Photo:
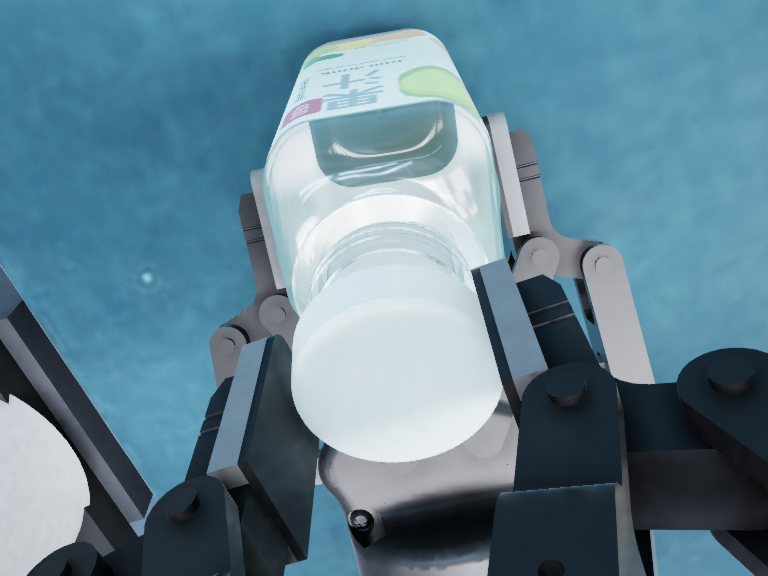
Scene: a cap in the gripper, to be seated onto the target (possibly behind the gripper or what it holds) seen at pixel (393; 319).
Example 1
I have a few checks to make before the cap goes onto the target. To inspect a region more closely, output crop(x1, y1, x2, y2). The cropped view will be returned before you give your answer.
crop(240, 190, 530, 480)
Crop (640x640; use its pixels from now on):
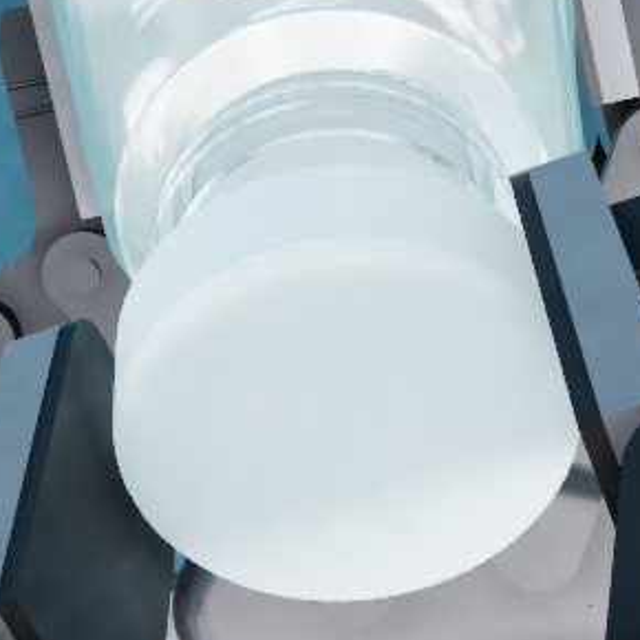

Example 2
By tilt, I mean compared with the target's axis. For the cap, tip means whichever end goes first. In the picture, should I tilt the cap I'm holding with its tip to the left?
No

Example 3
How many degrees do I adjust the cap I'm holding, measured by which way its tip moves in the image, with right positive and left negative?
1.8°

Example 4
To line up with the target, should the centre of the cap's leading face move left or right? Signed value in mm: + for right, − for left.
+0.1

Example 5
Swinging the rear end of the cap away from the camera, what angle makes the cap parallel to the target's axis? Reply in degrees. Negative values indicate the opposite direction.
-5.9

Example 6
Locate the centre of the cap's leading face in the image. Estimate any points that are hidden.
x=340, y=352

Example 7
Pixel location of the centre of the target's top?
x=338, y=284

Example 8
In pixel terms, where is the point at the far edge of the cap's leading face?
x=348, y=515

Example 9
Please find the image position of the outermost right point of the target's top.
x=513, y=276

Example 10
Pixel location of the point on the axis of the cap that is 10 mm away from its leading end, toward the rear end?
x=348, y=428

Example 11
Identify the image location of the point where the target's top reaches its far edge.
x=345, y=428

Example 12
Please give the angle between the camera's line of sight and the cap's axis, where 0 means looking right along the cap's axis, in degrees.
38.6

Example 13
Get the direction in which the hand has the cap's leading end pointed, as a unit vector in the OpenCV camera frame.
[-0.05, -0.55, 0.83]

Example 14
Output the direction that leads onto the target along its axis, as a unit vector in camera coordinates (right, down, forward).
[-0.01, -0.47, 0.88]

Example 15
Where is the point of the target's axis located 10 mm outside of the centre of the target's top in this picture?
x=341, y=342

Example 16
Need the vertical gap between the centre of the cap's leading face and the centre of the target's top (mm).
11.4

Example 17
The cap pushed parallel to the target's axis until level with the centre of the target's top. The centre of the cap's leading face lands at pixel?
x=337, y=286

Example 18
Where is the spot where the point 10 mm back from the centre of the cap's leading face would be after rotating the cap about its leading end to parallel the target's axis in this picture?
x=344, y=418
